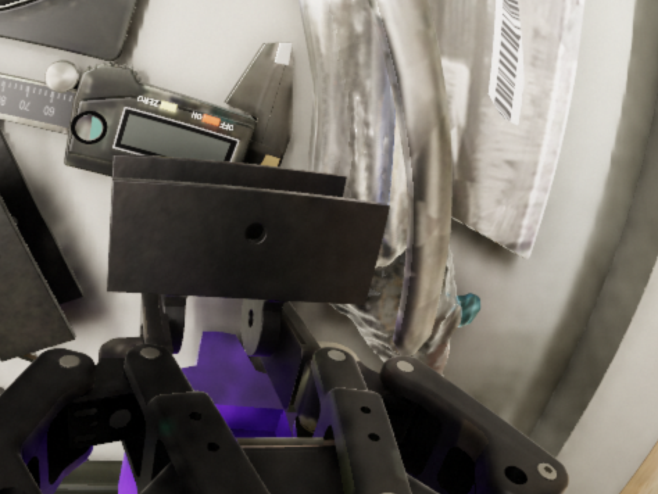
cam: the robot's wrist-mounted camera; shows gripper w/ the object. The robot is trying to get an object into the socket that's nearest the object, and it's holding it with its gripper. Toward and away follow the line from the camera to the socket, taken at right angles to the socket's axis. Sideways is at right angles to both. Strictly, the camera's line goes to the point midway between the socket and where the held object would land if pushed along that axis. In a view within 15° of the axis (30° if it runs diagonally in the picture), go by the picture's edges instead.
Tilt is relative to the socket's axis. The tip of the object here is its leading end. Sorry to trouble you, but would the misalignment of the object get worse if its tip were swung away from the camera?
No
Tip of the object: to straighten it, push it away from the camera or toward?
Away
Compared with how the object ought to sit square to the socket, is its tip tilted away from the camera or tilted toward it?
Toward it
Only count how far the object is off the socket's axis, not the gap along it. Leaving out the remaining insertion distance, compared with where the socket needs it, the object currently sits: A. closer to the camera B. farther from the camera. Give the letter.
B
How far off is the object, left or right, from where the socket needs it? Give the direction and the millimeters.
17.6 mm left
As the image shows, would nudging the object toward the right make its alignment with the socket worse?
No
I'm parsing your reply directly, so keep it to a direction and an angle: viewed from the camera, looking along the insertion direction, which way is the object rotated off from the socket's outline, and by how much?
counterclockwise 2°
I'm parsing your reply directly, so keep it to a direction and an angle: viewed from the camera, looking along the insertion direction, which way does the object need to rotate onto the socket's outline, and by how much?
clockwise 2°
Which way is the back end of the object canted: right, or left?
It's canted left.
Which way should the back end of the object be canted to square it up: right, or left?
It should be canted right.
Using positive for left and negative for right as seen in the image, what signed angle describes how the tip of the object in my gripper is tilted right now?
-4°
